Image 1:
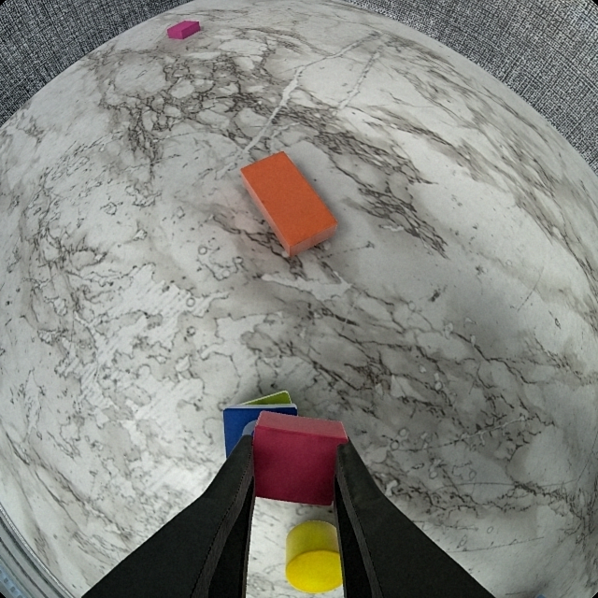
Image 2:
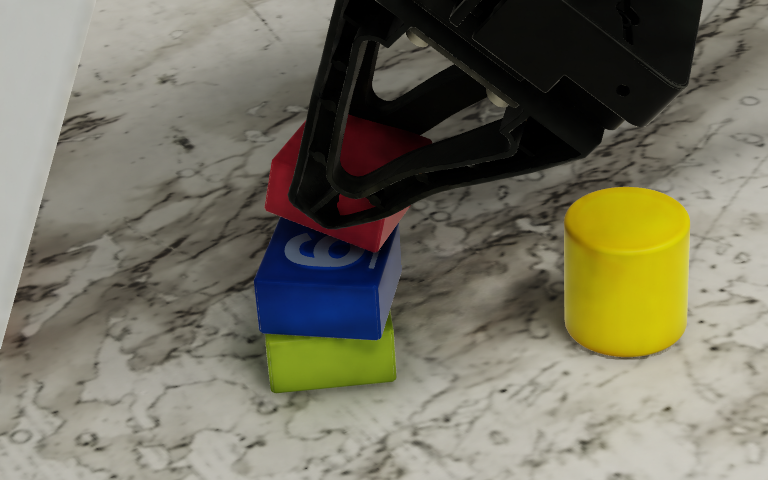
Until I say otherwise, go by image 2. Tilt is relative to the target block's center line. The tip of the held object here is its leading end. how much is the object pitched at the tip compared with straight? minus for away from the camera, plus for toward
-6°
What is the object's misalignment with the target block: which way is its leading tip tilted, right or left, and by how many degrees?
Left, 12 degrees
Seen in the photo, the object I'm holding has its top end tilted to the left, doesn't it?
No
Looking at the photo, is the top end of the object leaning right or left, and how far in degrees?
Right, 12°
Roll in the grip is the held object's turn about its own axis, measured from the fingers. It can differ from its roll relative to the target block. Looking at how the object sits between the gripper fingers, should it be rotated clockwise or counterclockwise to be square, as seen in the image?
Counterclockwise
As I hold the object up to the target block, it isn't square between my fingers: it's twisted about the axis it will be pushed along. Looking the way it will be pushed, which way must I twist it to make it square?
Counterclockwise
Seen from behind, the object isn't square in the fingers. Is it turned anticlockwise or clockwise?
clockwise
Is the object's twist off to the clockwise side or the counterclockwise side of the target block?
clockwise
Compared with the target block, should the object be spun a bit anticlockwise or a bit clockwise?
anticlockwise
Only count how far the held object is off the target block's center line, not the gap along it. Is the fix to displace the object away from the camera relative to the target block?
No
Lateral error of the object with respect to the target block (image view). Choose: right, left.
Right
